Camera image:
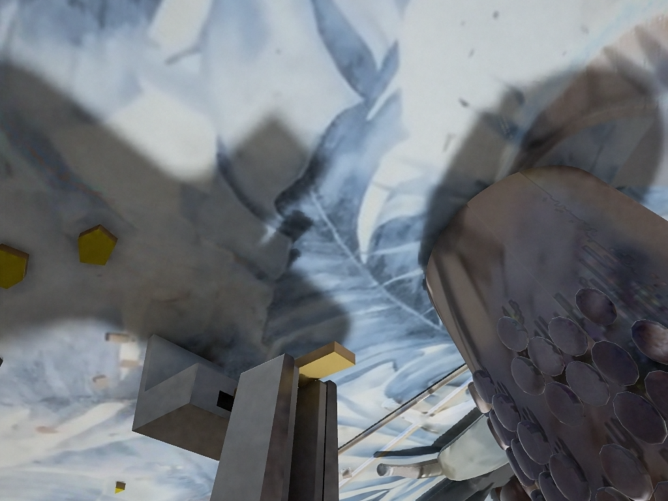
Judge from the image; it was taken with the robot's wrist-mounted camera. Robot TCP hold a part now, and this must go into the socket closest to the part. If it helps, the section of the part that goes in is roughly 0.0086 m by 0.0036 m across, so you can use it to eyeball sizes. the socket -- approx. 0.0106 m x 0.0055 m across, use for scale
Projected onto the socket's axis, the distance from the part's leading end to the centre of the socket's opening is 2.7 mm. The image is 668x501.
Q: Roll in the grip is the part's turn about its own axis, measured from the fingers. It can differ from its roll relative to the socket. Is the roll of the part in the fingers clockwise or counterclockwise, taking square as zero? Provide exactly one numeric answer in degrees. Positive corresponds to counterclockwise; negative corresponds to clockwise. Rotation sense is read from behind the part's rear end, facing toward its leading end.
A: 0.4
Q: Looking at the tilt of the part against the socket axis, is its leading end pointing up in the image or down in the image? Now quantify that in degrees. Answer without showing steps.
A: Up, 0.8°
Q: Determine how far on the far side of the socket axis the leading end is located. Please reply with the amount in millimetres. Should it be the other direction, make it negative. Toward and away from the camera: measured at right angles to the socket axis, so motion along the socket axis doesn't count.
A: 3.1
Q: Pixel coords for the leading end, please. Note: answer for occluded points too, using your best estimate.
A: (241, 397)
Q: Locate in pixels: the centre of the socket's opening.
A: (230, 403)
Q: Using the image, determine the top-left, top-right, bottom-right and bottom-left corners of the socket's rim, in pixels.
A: (219, 390), (243, 401), (241, 416), (216, 405)
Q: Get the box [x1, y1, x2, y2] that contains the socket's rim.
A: [216, 390, 243, 416]
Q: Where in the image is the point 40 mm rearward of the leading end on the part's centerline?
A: (329, 360)
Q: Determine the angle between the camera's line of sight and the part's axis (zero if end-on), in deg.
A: 43.0°
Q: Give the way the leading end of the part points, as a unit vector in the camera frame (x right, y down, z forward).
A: [-0.76, 0.44, 0.48]
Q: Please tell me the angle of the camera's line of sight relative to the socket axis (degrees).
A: 42.1°
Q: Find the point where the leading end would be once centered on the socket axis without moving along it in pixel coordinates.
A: (235, 400)
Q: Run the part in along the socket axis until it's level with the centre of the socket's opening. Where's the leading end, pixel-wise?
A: (236, 400)
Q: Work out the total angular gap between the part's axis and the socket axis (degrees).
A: 1.0°
